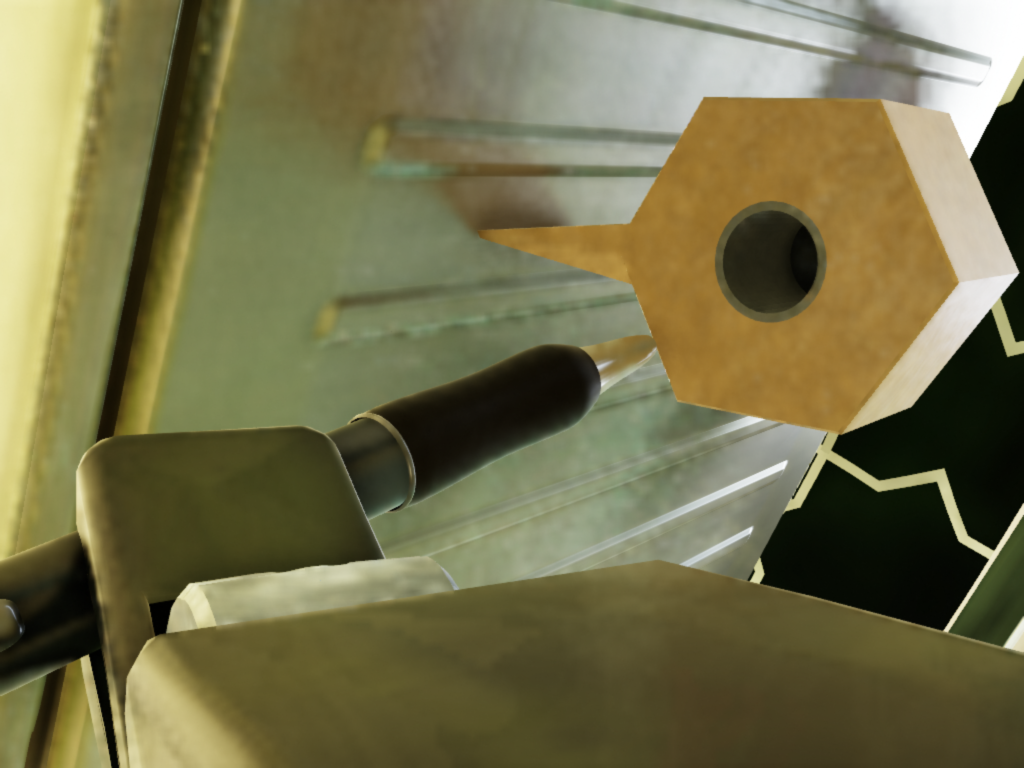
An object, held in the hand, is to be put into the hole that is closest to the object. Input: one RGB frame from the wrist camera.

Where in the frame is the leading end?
(649,345)
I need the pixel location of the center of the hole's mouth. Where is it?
(768,262)
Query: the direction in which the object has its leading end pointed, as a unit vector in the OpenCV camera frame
[0.66, -0.28, 0.70]
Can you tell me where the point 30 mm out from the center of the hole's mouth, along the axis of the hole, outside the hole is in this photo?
(655,271)
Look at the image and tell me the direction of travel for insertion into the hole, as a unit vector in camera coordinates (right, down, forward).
[0.62, -0.12, 0.77]
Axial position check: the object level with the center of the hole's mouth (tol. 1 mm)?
No
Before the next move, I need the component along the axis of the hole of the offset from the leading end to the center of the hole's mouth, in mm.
16.8
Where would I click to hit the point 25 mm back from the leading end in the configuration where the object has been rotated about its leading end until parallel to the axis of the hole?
(534,365)
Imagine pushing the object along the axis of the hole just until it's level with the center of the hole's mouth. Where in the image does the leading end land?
(710,334)
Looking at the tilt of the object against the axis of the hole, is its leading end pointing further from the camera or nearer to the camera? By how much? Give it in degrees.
5° nearer
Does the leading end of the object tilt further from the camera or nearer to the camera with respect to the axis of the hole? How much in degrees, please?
5° nearer
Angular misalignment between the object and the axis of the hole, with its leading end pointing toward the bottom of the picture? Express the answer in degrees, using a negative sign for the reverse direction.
-9
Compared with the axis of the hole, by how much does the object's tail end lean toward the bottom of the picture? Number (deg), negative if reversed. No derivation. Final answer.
9
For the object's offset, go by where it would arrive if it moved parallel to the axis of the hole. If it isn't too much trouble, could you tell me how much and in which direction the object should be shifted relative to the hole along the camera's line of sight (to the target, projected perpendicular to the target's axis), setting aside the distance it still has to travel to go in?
10.4 mm toward the camera
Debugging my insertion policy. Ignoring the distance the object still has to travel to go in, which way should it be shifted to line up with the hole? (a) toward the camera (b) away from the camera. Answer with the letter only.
a
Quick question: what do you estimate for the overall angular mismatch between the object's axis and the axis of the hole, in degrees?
10
